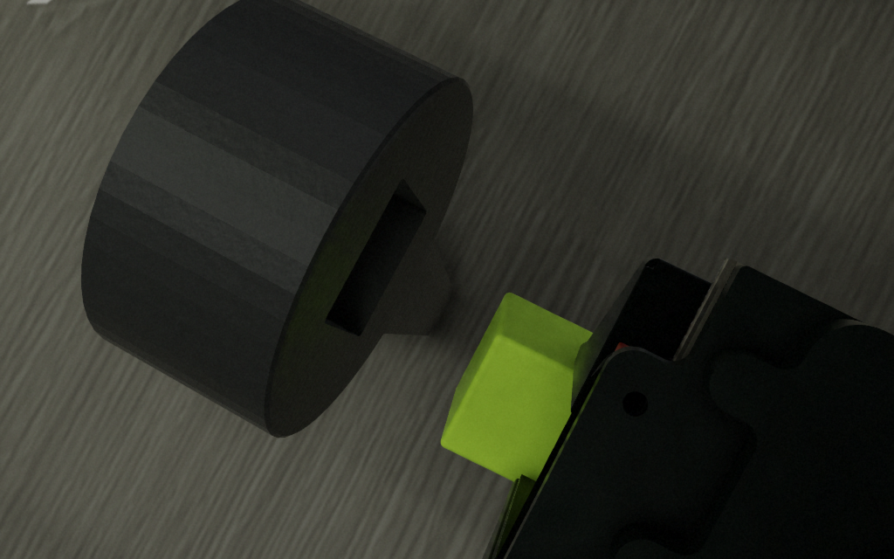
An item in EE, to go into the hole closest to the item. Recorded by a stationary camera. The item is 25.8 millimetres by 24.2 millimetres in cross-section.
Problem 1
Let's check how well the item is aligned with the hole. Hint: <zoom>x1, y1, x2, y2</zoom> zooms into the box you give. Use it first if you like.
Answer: <zoom>210, 70, 630, 490</zoom>
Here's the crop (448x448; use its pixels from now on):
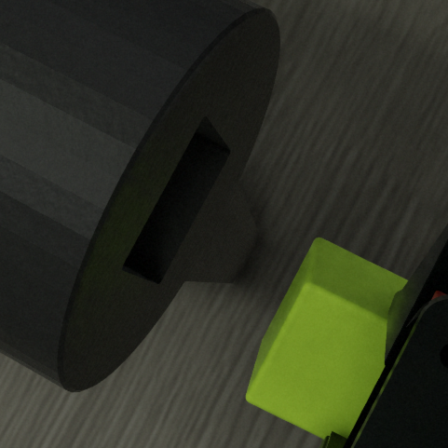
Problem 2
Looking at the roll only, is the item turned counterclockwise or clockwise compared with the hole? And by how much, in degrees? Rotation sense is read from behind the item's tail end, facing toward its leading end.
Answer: 21.9 deg counterclockwise
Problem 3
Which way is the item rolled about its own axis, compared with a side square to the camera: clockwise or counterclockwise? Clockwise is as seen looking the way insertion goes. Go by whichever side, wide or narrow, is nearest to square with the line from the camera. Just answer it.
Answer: counterclockwise
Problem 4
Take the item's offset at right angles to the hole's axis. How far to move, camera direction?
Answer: 1.2 mm toward the camera.
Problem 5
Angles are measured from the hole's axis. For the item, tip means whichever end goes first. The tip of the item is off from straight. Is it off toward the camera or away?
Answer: toward
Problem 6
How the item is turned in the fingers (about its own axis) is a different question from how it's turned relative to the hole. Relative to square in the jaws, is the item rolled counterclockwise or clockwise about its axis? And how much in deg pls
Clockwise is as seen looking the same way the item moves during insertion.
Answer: 11.8 deg counterclockwise
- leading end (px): (281, 314)
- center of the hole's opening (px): (180, 205)
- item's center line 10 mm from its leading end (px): (332, 339)
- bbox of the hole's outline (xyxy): [120, 114, 231, 284]
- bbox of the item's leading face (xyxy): [242, 233, 316, 402]
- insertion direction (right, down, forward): [-0.87, -0.46, 0.17]
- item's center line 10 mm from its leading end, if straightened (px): (331, 341)
